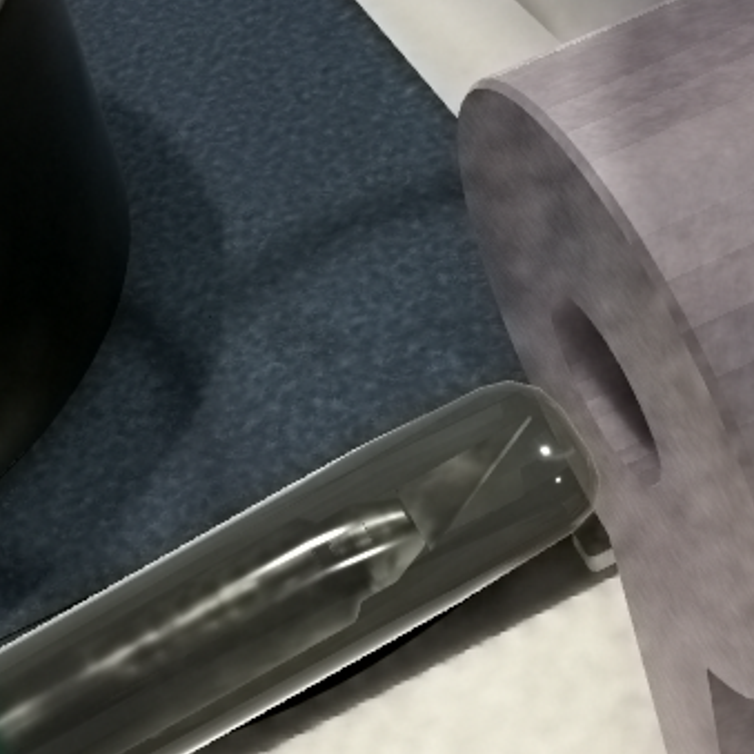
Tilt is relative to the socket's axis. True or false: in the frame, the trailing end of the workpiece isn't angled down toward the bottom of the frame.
False
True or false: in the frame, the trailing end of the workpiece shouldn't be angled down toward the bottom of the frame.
True
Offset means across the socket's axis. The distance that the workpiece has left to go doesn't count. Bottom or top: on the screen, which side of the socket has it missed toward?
bottom
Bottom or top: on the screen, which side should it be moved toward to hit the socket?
top
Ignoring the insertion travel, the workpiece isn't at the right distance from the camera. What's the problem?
It's too close to the camera.
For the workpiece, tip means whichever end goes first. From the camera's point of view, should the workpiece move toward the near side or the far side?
Toward the far side.
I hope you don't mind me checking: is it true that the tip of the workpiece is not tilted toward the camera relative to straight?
No
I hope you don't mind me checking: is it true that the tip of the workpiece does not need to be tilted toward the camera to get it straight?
Yes
